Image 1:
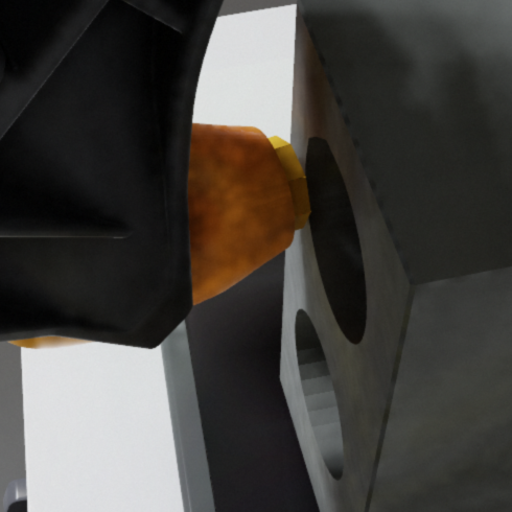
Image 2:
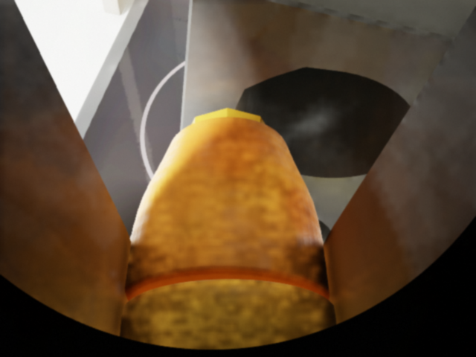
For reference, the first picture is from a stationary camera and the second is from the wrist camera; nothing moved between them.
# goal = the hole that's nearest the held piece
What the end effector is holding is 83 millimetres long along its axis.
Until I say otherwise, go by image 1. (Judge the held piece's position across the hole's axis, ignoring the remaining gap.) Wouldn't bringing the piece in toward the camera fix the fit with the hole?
Yes
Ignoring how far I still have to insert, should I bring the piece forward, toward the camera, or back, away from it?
I should bring it forward.
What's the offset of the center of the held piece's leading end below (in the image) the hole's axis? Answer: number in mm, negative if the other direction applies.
-12
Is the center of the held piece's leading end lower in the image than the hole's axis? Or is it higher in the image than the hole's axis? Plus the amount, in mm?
12 mm higher
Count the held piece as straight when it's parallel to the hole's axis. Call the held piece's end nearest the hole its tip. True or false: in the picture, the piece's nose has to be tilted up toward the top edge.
False
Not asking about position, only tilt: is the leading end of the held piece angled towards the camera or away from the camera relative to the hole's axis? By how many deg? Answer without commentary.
8 degrees away
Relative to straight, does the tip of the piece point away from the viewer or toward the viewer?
away
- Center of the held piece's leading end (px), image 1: (290, 181)
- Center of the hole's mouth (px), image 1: (333, 238)
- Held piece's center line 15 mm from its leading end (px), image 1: (217, 201)
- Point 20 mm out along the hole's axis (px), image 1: (224, 260)
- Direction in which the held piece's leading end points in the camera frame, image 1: [0.96, -0.27, 0.09]
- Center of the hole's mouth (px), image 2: (321, 130)
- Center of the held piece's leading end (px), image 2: (228, 135)
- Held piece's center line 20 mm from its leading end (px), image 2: (226, 217)
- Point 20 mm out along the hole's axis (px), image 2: (313, 214)
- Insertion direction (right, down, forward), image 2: [0.16, -0.86, 0.49]
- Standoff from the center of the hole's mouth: 3 mm
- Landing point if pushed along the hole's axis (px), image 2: (230, 125)
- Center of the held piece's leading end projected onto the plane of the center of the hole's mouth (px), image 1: (304, 178)
